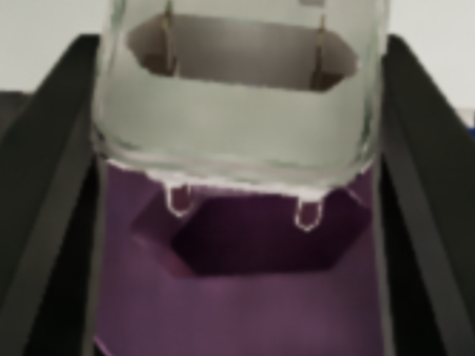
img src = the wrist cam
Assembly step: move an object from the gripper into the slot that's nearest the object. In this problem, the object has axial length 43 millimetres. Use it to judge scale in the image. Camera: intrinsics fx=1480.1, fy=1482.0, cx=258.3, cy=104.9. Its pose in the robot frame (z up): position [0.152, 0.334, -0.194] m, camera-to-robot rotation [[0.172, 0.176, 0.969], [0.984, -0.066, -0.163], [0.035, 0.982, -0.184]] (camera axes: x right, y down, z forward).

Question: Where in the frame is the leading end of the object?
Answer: (243, 214)
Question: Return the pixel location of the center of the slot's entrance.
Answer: (249, 223)
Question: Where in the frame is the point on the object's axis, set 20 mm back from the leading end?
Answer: (242, 140)
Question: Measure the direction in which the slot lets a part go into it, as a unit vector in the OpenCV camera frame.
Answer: [0.17, 0.18, 0.97]
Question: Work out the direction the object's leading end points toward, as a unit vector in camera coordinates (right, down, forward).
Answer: [0.00, 0.53, 0.85]
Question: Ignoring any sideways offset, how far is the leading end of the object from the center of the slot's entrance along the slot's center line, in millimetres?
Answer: Hard to tell when looking along the axis: about 0 to 18 mm. A look from the side would settle it.
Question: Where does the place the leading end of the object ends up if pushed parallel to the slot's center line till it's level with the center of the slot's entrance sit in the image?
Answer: (249, 218)
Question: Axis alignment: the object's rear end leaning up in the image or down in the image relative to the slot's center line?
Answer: up
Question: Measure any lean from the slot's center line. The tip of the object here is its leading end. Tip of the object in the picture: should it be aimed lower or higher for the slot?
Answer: higher
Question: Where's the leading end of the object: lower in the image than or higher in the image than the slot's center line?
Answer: higher
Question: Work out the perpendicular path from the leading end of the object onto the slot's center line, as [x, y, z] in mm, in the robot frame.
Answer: [0.0, -0.1, 0.7]
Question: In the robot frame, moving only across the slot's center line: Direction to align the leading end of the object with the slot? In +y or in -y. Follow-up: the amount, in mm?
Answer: 0 mm
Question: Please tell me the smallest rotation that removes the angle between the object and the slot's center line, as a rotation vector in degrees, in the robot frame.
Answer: [0, 22, 10]
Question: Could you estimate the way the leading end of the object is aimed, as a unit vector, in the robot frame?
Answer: [0.91, -0.18, 0.37]
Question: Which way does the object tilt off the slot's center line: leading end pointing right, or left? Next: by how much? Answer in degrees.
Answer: left, 9 degrees
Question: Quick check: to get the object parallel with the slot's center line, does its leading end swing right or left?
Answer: right
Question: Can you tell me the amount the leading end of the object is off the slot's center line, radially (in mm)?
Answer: 1 mm
